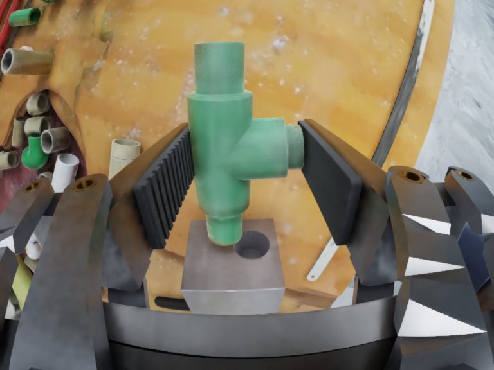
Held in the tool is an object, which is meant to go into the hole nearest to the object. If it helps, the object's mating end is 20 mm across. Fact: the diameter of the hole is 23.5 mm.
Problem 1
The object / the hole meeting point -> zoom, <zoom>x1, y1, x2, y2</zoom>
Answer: <zoom>90, 100, 310, 320</zoom>
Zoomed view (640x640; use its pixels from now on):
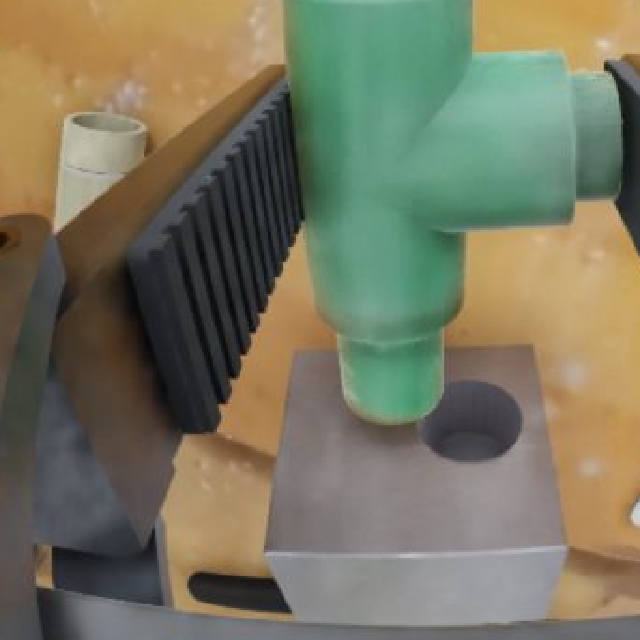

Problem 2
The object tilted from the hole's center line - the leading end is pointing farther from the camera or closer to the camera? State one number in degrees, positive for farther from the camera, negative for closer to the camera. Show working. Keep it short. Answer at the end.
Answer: If it were straight, the object would be seen about 40° from end-on
It's seen about 44° from end-on
Its tail end leans 44 - 40 = 4° farther from the camera, so its leading end points closer to the camera
Answer: -4

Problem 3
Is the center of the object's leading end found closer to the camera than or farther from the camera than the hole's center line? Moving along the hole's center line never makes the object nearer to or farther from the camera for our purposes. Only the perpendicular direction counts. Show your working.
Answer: Leading end at (393, 389), hole at (469, 419)
Gap along the axis ≈ 16.2 mm
Pushed straight in, it lands at (397, 437)
Its miss has a component of 15.6 px closer to the camera
Scale that way ≈ 3.61 px/mm
Offset = 15.6 / 3.61 = 4.3 mm
Answer: closer
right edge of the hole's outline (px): (522, 417)
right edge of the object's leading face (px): (443, 388)
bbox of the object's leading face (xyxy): [343, 355, 443, 426]
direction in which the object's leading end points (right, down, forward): [-0.01, 0.83, 0.56]
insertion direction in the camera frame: [-0.01, 0.79, 0.61]
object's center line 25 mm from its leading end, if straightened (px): (384, 296)
